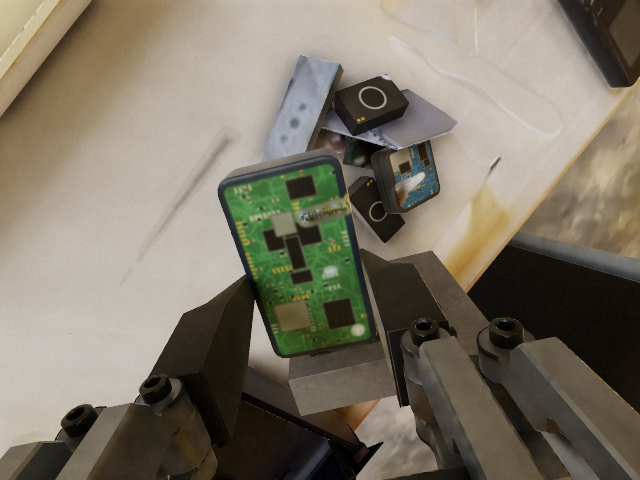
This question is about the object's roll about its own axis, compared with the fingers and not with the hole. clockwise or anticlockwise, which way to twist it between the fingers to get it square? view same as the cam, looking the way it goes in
anticlockwise

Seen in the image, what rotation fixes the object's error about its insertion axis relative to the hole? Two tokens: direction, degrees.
anticlockwise 2

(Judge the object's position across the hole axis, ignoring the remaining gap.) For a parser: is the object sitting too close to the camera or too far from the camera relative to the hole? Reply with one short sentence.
It is too close to the camera.

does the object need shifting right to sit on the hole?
yes
